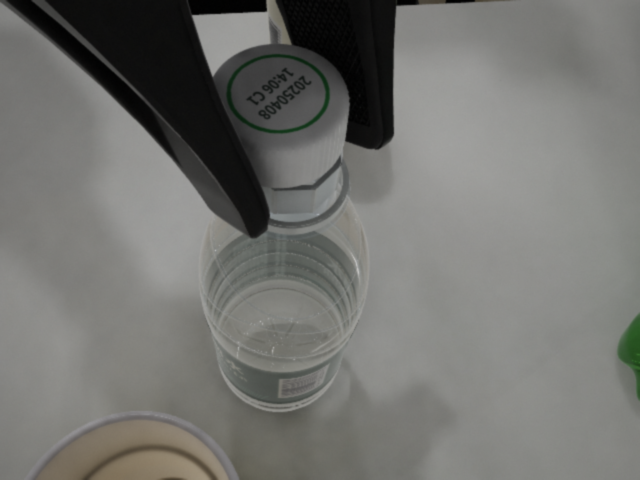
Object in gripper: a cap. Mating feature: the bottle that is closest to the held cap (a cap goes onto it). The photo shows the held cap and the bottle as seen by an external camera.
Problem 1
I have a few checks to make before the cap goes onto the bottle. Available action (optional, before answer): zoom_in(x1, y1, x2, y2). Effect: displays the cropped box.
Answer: zoom_in(170, 40, 400, 270)
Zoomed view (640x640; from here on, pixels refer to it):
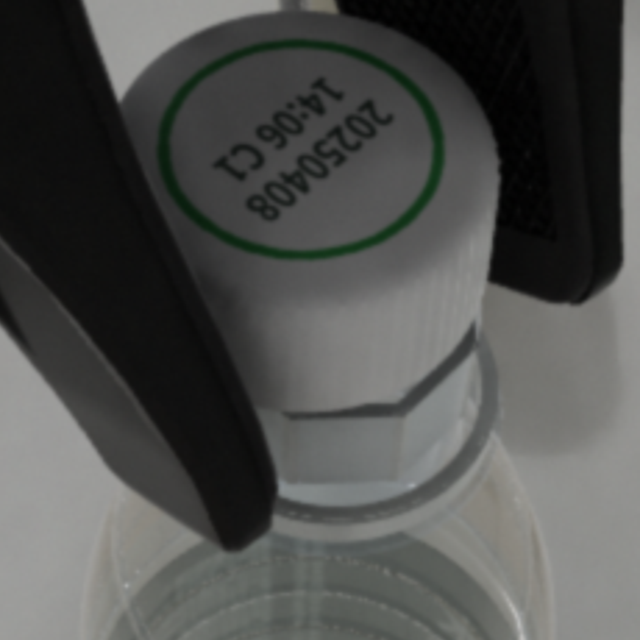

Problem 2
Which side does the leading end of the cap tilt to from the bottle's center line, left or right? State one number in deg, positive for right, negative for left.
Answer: 1
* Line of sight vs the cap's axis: 38°
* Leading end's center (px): (302, 261)
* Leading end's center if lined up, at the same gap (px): (341, 257)

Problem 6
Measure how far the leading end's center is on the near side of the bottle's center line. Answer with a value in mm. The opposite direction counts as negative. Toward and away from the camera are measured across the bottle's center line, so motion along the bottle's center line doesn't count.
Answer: 1
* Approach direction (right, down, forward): [-0.08, 0.47, 0.88]
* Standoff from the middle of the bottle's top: 6 mm
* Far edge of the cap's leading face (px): (309, 121)
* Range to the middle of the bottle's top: 14.7 cm
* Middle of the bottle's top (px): (339, 299)
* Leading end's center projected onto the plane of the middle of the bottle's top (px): (302, 302)

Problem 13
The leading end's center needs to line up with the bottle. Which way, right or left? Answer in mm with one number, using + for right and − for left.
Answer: 3
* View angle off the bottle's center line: 37°
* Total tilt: 1°
